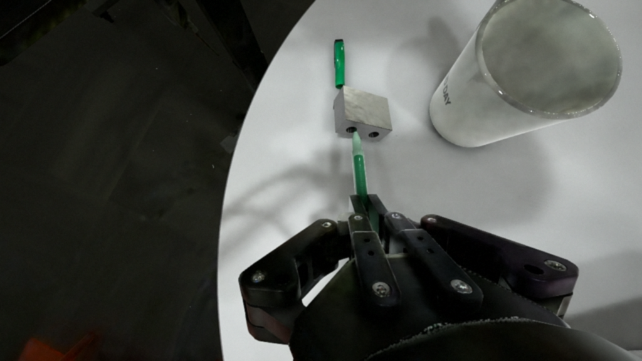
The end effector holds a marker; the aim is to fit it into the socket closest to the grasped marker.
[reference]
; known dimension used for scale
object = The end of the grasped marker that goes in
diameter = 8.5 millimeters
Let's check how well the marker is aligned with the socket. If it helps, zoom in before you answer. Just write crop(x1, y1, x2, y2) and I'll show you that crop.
crop(310, 80, 410, 180)
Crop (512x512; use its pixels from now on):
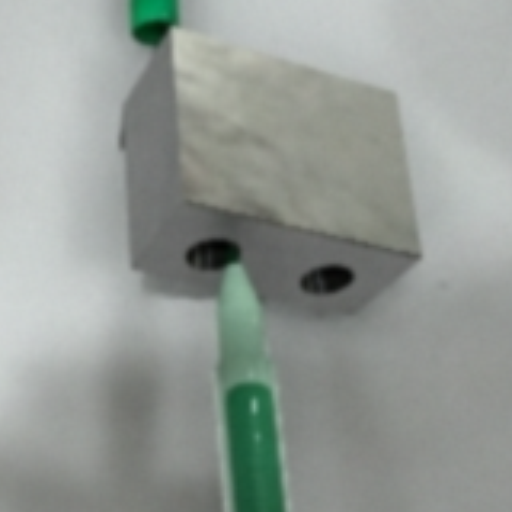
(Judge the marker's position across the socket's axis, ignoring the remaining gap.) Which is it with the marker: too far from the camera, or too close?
Too close to the camera, 2.9 mm.
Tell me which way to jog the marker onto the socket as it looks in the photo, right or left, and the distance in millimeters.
Left, 3.4 millimeters
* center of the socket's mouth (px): (213, 255)
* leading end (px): (231, 244)
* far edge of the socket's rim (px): (214, 270)
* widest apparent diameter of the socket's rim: 56 px
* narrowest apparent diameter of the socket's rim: 32 px
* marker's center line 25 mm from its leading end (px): (243, 369)
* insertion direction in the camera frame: [-0.02, -0.93, 0.36]
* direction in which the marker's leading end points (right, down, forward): [-0.03, -0.93, 0.36]
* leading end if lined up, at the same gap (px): (213, 255)
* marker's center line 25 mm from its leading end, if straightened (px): (242, 370)
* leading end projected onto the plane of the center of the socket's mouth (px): (231, 243)
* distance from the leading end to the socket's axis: 4.5 mm
